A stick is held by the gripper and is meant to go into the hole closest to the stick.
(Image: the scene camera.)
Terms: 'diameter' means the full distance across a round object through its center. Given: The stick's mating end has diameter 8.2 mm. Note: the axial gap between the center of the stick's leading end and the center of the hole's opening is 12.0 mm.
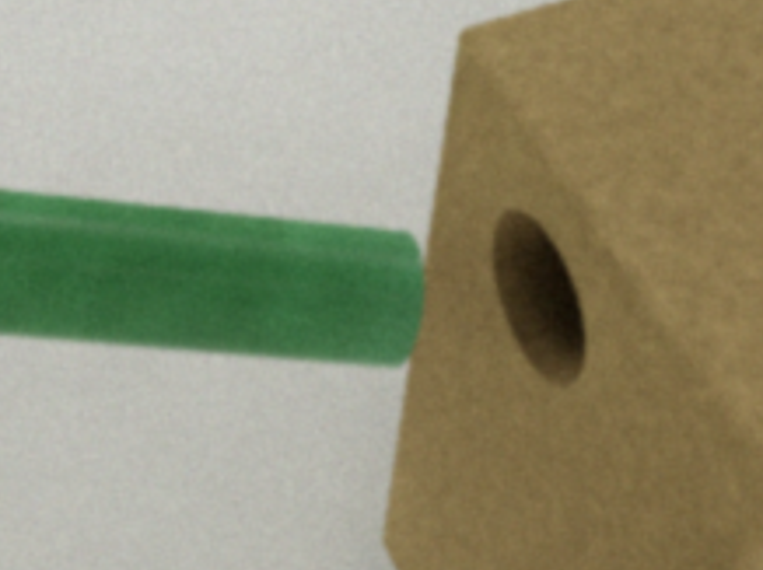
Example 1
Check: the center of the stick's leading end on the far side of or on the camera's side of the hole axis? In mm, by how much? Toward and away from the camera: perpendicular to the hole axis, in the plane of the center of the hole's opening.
9.3 mm to the camera's side
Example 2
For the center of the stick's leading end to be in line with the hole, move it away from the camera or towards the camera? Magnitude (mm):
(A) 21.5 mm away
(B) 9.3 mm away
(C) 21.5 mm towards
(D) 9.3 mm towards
B
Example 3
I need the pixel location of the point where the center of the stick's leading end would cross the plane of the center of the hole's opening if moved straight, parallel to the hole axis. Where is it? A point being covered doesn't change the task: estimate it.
(583, 240)
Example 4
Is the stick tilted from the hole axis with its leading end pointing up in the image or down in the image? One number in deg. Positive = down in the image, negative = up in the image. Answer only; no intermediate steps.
21
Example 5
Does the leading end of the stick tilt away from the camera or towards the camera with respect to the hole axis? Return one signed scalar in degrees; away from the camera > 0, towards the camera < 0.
4
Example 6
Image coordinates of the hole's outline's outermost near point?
(574, 287)
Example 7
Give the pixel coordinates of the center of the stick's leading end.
(398, 299)
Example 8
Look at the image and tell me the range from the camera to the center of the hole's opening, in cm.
11.4 cm
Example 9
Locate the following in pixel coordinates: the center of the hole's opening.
(536, 298)
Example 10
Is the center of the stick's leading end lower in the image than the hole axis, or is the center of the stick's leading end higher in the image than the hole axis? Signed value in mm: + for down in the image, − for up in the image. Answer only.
-2.5
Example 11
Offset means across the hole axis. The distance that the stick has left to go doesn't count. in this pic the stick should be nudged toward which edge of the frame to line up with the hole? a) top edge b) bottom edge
b
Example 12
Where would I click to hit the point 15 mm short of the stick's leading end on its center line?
(145, 277)
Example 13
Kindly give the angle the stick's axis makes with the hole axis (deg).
22
